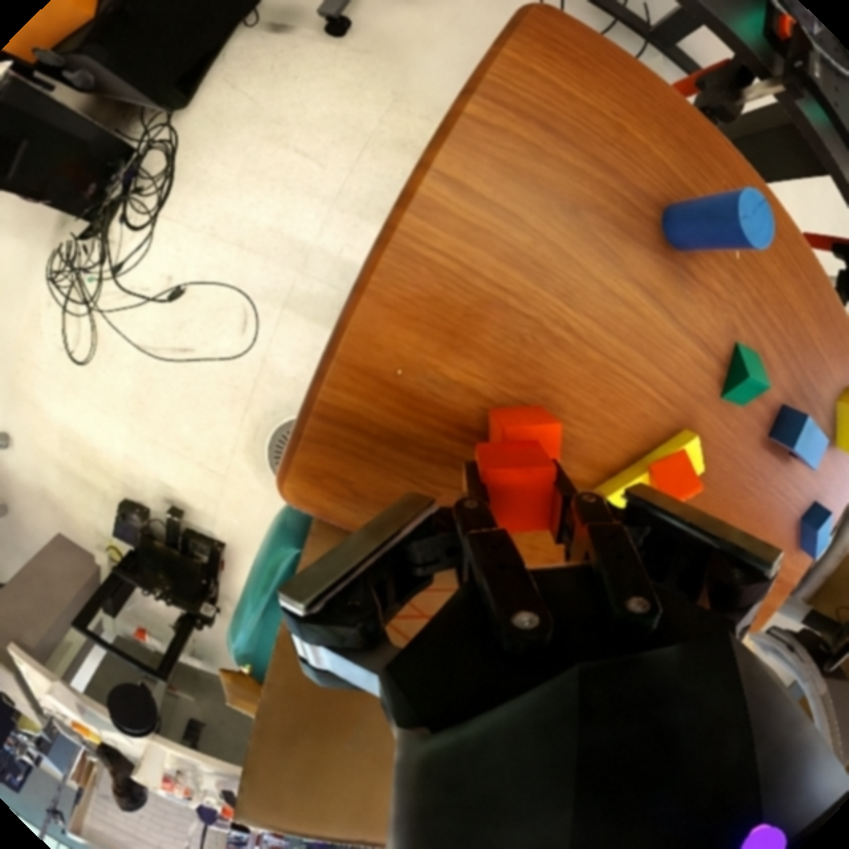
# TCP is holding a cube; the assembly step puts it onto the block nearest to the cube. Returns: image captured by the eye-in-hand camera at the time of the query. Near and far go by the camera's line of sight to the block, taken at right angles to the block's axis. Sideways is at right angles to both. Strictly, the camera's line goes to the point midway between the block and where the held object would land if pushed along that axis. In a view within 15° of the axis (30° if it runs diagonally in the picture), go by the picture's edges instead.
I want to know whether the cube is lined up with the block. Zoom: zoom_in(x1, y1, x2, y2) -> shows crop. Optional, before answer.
zoom_in(400, 380, 590, 570)
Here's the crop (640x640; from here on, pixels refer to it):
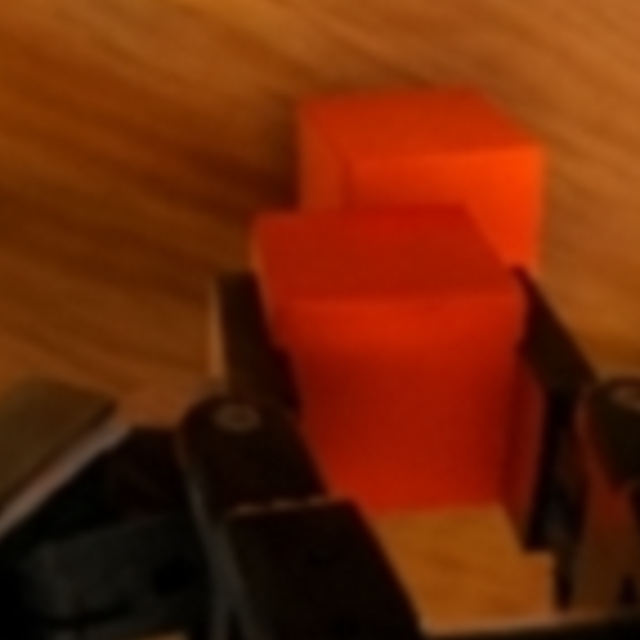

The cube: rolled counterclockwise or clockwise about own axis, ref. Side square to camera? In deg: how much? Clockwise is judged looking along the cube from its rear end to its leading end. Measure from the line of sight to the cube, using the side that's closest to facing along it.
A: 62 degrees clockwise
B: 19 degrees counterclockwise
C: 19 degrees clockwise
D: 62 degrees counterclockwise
C

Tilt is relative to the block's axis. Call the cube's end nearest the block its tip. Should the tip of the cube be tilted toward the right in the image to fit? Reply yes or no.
no

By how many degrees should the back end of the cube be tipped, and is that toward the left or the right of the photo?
4°, toward the right.

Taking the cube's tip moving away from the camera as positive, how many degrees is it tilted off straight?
5°

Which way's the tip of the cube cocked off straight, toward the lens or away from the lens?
Away

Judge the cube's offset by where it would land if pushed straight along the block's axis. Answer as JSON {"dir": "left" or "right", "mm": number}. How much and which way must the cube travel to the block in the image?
{"dir": "right", "mm": 13.8}

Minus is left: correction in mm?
13.8 mm
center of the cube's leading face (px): (358, 305)
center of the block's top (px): (445, 254)
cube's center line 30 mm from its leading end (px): (397, 411)
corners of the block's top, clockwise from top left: (346, 163), (546, 144), (533, 336), (344, 360)
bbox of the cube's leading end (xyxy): [249, 201, 467, 403]
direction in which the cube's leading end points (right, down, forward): [0.04, -0.30, 0.95]
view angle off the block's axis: 31 degrees
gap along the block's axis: 3.0 mm
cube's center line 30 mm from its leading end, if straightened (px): (425, 416)
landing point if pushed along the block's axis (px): (353, 295)
